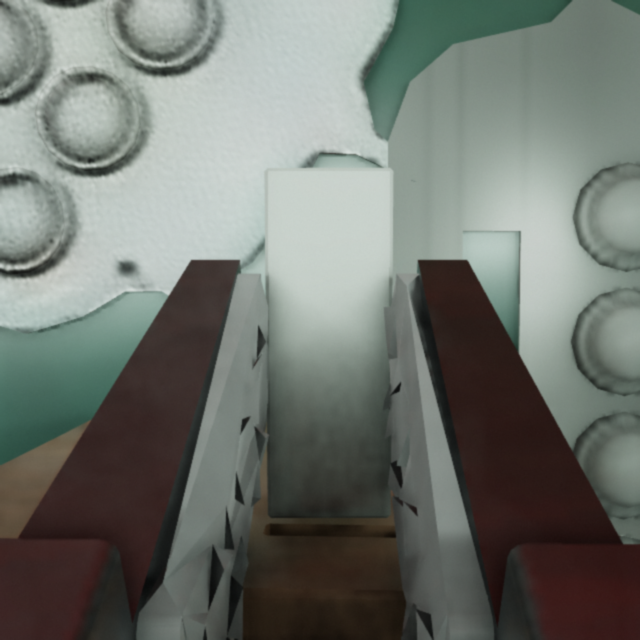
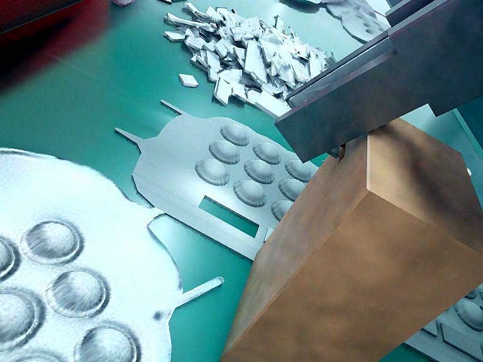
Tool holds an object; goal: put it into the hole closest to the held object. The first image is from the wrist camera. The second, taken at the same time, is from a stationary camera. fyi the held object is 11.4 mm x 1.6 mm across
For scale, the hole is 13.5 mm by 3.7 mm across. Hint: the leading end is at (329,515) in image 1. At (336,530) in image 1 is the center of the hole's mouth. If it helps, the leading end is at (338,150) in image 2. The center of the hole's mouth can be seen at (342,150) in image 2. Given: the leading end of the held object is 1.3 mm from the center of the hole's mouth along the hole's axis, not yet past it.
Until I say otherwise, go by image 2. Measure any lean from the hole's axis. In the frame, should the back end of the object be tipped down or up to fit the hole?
down
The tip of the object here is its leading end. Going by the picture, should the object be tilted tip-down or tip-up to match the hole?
tip-up
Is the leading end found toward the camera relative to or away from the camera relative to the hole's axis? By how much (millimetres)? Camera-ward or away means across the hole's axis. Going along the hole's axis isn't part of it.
1 mm toward
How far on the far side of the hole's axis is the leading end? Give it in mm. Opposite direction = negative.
-1
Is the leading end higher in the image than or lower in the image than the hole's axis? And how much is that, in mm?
0 mm
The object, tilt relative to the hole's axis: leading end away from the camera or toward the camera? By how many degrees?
3° away
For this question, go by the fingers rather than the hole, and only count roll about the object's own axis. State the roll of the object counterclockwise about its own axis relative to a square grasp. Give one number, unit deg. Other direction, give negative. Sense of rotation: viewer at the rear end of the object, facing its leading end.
1
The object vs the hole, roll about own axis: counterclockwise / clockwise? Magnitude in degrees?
1° counterclockwise
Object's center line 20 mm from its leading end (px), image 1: (328,302)
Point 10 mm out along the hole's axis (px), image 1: (337,423)
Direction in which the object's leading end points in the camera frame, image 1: [0.00, 0.99, 0.11]
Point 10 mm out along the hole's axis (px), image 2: (316,136)
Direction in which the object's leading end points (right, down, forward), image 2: [0.84, 0.54, 0.09]
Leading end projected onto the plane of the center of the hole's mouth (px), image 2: (342,152)
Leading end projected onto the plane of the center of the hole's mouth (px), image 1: (328,529)
